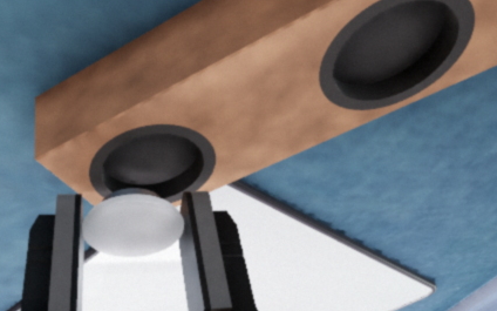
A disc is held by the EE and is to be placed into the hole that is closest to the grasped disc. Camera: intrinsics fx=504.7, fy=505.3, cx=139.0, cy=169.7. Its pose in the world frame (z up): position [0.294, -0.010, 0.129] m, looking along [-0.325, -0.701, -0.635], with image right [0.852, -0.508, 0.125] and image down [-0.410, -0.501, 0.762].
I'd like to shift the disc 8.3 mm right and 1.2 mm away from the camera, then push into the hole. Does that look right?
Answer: No. Swing the disc's tail end 4 deg right, pivoting on its leading end. Then make that move, and push it straight in.

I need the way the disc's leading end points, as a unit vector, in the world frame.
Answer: [0.07, -0.02, -1.00]

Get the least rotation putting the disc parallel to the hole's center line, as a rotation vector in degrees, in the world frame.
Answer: [1, 4, 0]

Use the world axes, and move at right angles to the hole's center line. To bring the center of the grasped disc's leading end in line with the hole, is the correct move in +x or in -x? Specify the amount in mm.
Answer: +x, 7.0 mm

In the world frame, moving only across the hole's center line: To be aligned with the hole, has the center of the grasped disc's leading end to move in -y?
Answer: Yes
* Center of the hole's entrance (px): (153, 169)
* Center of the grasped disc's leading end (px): (131, 207)
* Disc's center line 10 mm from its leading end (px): (133, 236)
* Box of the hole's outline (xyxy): [101, 133, 203, 200]
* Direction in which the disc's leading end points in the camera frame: [-0.06, -0.78, 0.62]
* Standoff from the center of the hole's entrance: 13.8 mm
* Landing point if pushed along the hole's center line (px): (126, 171)
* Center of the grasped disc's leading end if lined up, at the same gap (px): (159, 205)
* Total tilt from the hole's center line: 4 deg
